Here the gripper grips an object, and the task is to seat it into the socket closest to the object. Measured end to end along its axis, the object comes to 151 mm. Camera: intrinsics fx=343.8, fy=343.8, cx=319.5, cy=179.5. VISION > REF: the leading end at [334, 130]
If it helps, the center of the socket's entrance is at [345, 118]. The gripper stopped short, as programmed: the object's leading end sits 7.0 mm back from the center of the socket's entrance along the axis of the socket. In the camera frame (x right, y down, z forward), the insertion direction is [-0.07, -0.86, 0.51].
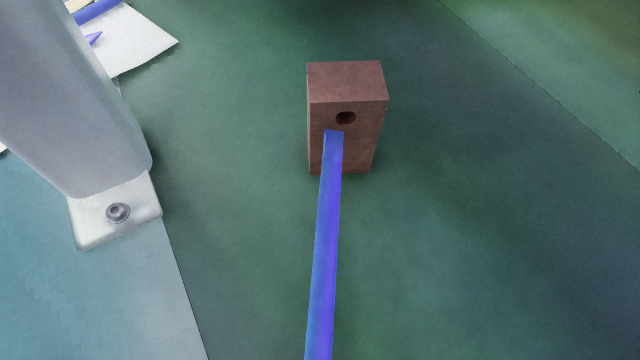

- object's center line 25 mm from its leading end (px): [330, 179]
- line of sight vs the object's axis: 50 degrees
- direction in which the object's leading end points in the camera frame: [0.08, -0.85, 0.52]
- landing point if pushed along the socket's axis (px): [332, 118]
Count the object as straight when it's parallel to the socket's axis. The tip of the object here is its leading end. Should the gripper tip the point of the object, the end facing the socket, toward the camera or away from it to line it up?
Toward the camera
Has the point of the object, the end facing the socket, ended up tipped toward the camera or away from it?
Away from it
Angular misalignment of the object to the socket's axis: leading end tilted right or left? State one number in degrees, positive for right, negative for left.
+8
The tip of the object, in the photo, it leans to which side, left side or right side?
right
